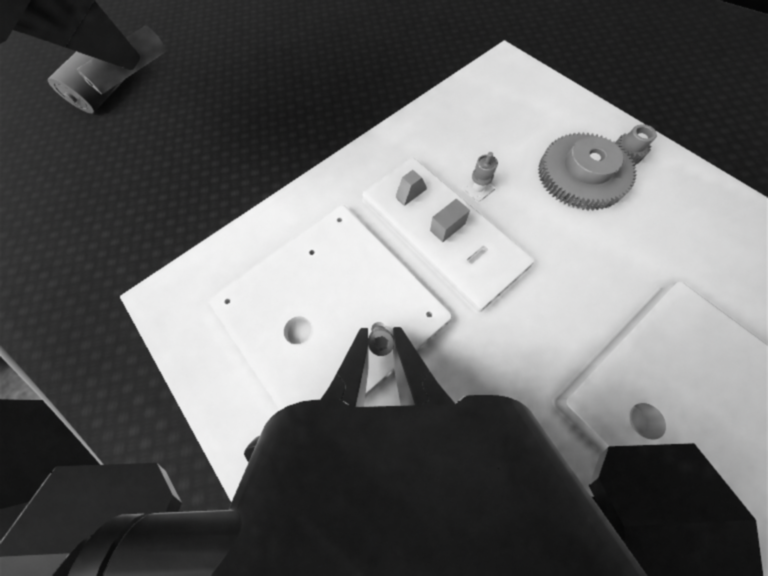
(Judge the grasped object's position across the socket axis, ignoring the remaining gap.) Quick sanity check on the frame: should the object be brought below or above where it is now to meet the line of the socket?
Above
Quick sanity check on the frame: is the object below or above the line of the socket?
Below
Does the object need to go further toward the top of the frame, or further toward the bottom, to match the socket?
Further toward the top
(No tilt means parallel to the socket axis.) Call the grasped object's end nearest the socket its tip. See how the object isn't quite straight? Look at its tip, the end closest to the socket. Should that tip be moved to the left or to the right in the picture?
Right
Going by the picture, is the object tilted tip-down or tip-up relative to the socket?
tip-up
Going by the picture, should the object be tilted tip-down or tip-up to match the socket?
tip-down
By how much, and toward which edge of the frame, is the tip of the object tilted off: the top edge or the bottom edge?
24° toward the top edge
